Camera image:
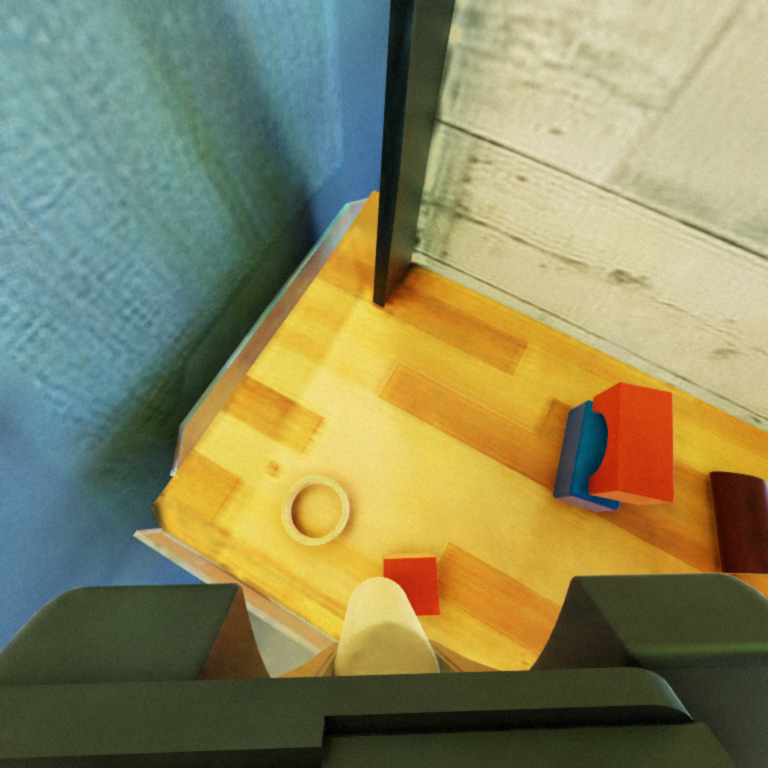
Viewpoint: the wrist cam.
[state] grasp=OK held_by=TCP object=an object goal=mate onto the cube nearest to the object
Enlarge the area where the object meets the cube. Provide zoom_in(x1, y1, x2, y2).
zoom_in(280, 510, 520, 750)
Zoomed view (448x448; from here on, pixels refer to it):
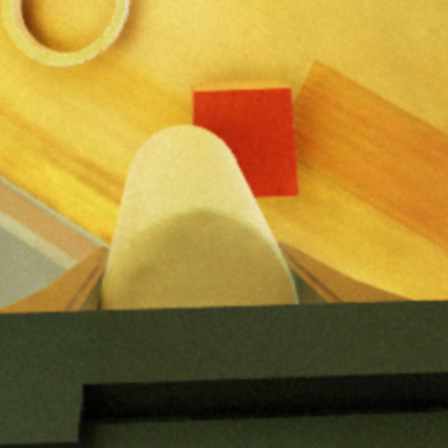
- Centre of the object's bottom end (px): [183, 187]
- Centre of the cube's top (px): [245, 143]
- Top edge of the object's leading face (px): [184, 124]
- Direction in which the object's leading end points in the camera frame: [-0.04, 0.30, 0.95]
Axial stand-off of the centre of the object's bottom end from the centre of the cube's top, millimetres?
Unclear when looking along the axis: probably 10 to 36 mm. A side view would settle it.
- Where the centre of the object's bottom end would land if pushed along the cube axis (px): [182, 170]
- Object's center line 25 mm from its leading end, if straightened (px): [185, 209]
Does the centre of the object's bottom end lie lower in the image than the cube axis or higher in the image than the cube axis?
Lower
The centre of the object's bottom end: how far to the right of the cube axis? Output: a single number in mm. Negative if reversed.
-17.7
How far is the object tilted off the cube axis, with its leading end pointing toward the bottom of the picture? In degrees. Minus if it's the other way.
-1
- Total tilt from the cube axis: 1°
